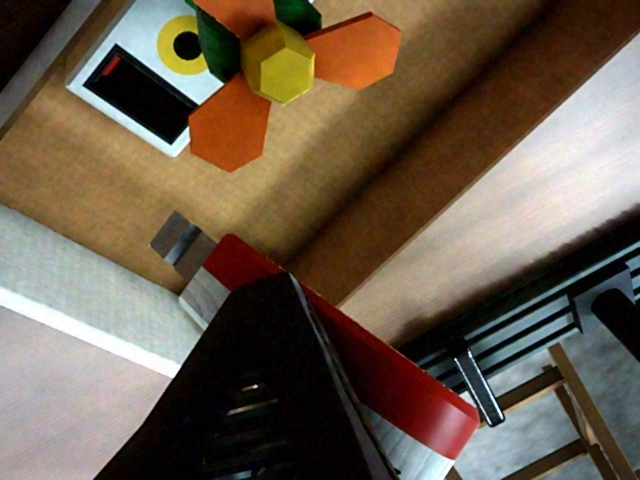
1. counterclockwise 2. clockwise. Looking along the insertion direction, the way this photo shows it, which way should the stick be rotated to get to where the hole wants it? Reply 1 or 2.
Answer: 1
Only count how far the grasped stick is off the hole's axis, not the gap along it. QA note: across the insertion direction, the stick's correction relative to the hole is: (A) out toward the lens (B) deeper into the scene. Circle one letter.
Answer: A
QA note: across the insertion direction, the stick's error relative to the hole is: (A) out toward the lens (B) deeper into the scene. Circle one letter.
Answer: B
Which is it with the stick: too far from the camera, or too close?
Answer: Too far from the camera, 16.6 mm.
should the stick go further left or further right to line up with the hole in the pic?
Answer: further left
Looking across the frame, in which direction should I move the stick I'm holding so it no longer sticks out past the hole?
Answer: To the left.
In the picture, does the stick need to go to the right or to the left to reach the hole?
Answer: It needs to go to the left.
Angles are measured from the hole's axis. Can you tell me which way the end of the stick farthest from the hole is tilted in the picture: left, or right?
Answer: Right
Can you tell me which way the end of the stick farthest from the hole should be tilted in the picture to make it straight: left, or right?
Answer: Left
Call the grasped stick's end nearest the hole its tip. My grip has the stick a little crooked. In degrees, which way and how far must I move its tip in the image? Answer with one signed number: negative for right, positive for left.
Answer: -19°
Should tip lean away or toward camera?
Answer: toward
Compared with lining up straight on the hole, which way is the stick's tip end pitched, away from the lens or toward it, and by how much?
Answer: Away from the lens, 10°
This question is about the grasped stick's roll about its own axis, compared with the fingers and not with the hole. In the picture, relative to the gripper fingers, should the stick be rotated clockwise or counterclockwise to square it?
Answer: It should be rotated clockwise.
